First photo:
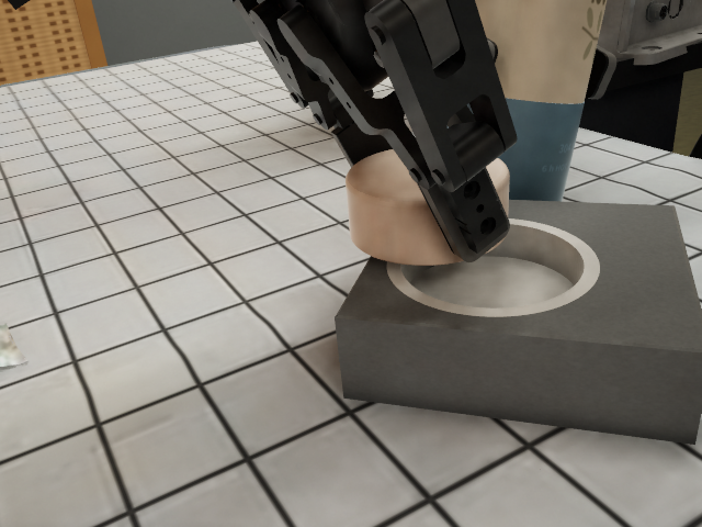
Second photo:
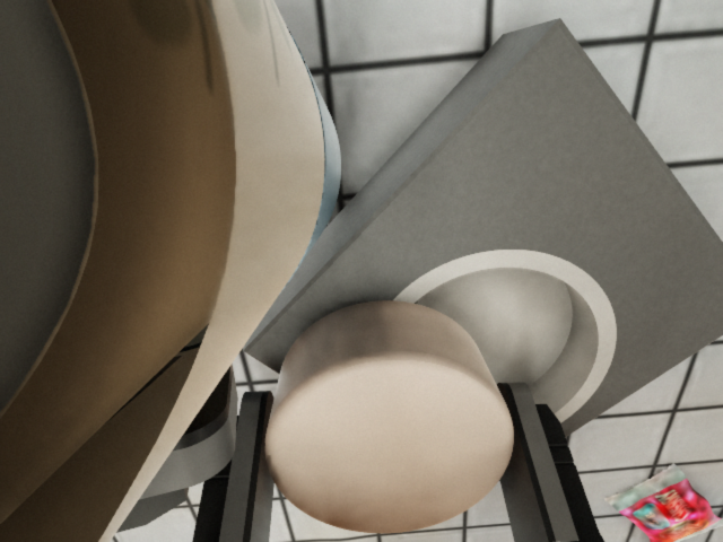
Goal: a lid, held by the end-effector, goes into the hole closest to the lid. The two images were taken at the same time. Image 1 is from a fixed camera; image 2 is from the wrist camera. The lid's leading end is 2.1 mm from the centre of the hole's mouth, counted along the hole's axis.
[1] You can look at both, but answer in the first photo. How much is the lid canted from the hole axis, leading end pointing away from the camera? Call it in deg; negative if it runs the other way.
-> 0
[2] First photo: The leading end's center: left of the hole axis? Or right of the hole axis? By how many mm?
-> left, 23.8 mm
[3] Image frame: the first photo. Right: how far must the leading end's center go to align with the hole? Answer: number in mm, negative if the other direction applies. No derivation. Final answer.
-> 23.8
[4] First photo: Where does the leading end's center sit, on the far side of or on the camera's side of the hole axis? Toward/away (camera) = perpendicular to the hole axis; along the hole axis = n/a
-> far side
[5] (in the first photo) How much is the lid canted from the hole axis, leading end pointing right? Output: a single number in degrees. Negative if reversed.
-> -1
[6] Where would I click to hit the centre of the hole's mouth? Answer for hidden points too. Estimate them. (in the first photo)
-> [490, 260]
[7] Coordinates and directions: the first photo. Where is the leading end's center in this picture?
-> [427, 229]
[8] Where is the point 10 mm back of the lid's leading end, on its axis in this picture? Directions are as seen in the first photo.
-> [427, 206]
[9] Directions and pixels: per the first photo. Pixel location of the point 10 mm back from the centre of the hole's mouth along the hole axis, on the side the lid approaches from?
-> [490, 236]
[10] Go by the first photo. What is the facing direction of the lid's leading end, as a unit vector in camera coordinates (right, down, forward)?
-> [0.08, 0.88, 0.46]
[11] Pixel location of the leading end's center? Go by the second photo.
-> [382, 388]
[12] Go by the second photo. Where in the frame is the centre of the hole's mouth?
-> [489, 364]
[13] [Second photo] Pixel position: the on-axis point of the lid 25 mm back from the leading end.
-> [390, 457]
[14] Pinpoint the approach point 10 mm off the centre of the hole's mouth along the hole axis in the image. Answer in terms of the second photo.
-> [500, 386]
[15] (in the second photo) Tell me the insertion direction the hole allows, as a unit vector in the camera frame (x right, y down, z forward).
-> [-0.03, -0.44, 0.90]
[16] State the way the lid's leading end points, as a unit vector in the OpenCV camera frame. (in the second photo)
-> [-0.03, -0.43, 0.90]
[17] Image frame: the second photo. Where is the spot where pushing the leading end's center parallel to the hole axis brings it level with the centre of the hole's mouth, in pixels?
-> [381, 383]
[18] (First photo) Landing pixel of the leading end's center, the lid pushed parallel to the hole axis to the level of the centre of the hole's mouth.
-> [427, 233]
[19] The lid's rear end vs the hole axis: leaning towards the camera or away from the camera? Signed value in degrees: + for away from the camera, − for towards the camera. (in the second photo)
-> -1
